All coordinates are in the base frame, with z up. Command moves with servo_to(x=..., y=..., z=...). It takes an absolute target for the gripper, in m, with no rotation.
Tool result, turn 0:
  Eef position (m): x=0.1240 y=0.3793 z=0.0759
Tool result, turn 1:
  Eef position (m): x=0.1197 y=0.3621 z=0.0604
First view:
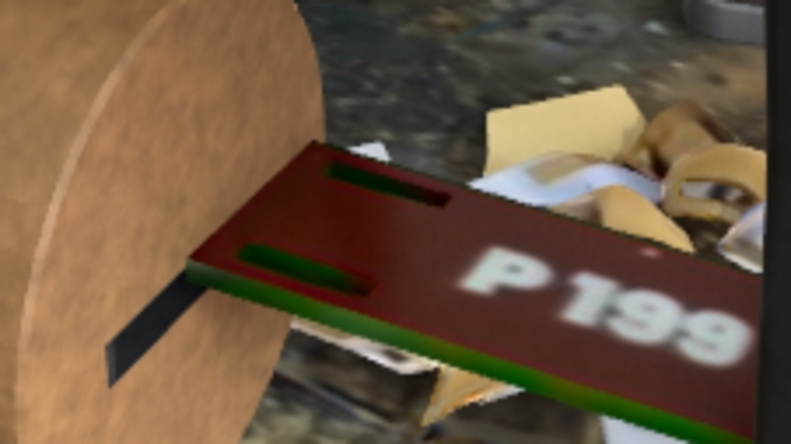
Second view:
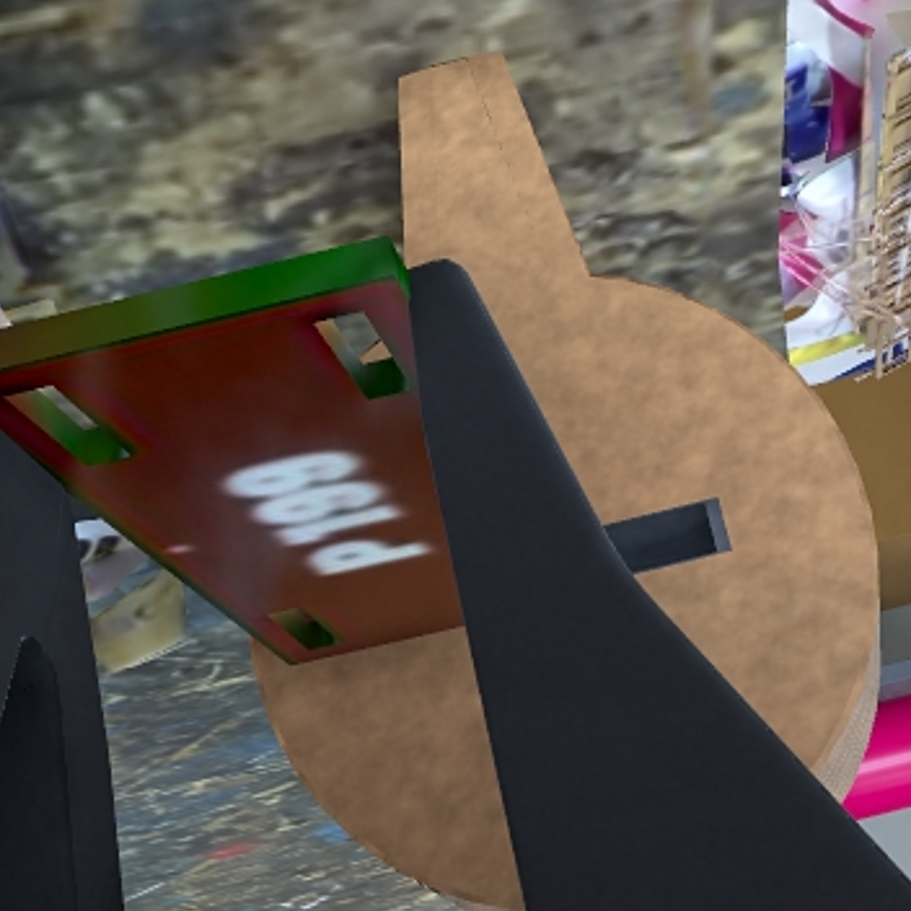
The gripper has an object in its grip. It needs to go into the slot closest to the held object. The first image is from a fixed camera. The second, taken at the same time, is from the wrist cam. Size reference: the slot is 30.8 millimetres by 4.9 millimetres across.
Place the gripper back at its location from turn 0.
servo_to(x=0.1240, y=0.3793, z=0.0759)
